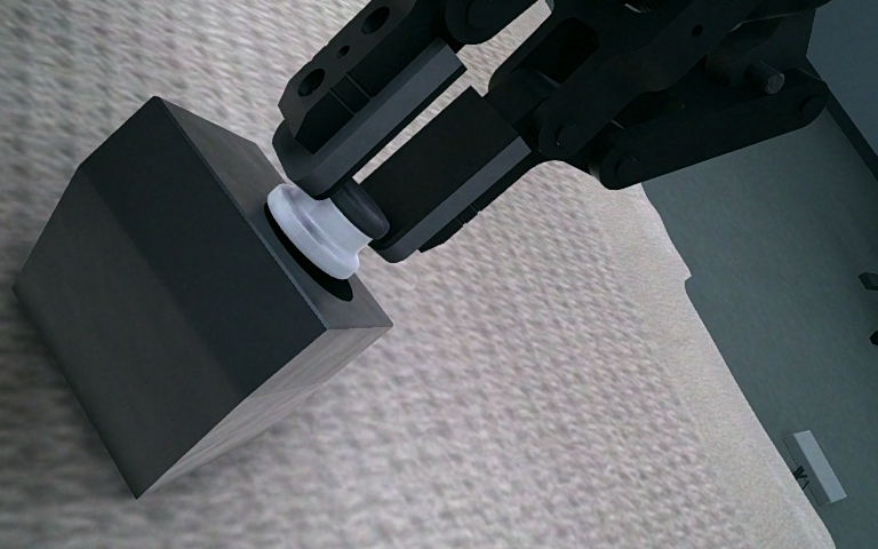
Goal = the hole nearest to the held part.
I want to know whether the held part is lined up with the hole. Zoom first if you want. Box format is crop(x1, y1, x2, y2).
crop(170, 90, 420, 340)
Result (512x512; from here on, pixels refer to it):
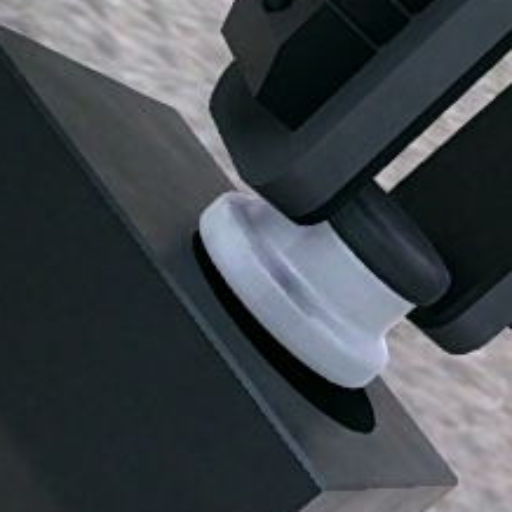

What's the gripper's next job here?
Shift the held part 2.4 mm toward the bottom of the picture and 1.5 mm to the near side. Then slide it straight in.

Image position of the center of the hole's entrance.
(286,331)

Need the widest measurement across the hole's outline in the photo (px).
266 px

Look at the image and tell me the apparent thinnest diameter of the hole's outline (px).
65 px

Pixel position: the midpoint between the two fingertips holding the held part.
(385,181)

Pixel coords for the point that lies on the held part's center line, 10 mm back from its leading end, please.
(354,236)

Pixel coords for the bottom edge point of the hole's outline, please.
(374,429)

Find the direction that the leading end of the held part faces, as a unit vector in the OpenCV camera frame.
[-0.75, 0.65, 0.14]

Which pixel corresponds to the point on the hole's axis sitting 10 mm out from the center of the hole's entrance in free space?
(363,265)

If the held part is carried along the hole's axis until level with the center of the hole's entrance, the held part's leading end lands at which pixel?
(273,310)
